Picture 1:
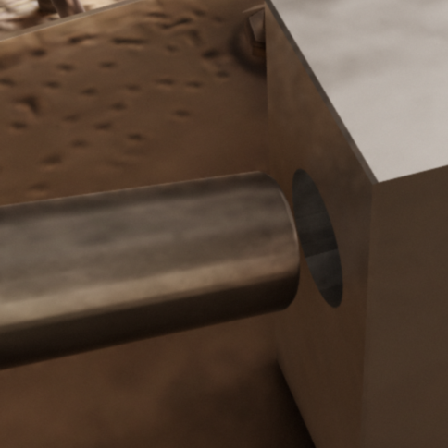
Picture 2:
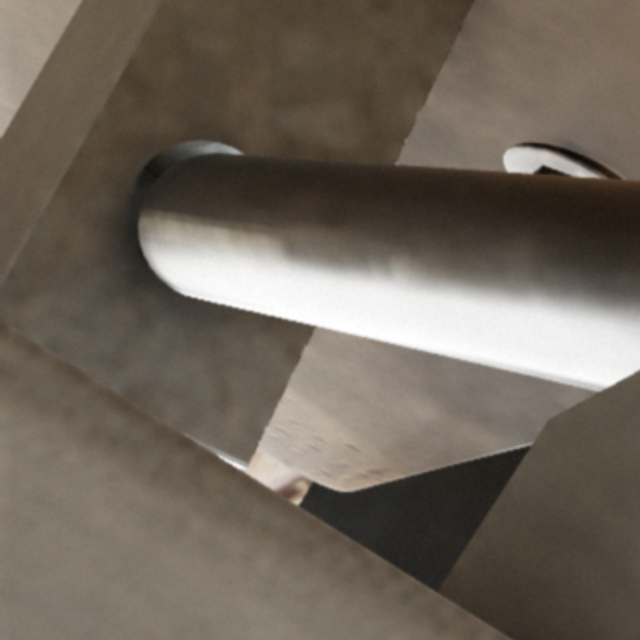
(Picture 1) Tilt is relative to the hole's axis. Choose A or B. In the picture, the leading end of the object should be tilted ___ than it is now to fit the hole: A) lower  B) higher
B

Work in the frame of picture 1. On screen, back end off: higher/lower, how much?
Higher, 5°

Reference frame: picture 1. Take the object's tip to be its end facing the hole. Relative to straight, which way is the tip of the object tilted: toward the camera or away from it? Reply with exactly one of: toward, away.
away

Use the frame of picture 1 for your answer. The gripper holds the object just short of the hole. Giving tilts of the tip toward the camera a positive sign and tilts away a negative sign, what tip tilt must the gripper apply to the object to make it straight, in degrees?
+8°

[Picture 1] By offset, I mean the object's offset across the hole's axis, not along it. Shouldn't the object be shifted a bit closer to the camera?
No

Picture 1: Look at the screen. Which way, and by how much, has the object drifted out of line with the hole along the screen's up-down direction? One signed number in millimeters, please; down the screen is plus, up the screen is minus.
-1 mm
